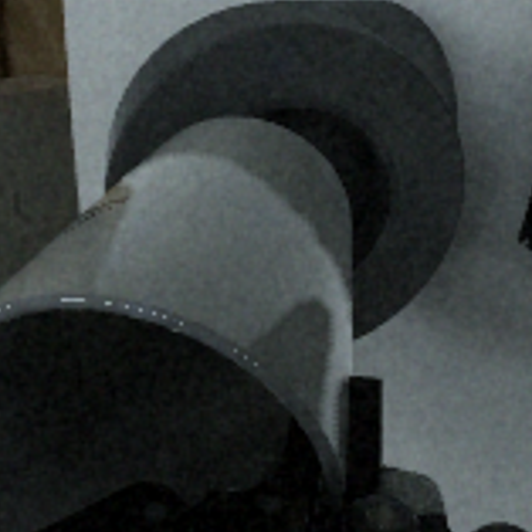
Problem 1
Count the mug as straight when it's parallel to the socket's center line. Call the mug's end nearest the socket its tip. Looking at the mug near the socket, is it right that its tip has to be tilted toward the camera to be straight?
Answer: Yes
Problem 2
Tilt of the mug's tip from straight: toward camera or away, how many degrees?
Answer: Away, 8°
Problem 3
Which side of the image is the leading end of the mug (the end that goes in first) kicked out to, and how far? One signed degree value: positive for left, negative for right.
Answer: -16°
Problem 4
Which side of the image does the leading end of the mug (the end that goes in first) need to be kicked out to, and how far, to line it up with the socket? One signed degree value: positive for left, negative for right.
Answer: 16°
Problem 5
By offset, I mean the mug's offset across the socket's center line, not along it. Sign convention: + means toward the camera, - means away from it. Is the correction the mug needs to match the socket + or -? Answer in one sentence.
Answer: The correction is -.
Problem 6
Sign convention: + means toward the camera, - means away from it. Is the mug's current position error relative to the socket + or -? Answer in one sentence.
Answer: The error is +.
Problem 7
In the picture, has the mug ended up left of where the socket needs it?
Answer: Yes
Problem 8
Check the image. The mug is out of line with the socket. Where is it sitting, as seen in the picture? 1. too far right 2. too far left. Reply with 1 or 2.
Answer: 2
